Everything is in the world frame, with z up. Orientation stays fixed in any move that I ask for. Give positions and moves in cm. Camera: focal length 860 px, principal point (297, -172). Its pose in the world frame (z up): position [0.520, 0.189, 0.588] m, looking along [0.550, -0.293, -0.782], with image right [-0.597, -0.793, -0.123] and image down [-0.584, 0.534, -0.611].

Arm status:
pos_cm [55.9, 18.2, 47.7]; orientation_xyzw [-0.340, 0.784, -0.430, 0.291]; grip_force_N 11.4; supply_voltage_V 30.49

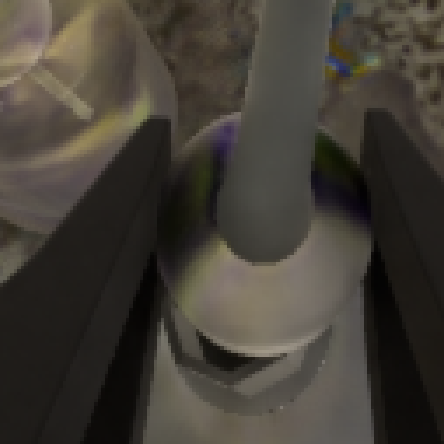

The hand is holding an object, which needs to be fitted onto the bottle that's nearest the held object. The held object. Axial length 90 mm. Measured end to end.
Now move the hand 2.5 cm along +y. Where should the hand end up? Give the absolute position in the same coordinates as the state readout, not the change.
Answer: [55.9, 20.7, 47.7]
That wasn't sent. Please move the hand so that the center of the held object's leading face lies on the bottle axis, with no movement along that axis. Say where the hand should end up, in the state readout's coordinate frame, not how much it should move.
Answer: [55.8, 18.9, 47.7]
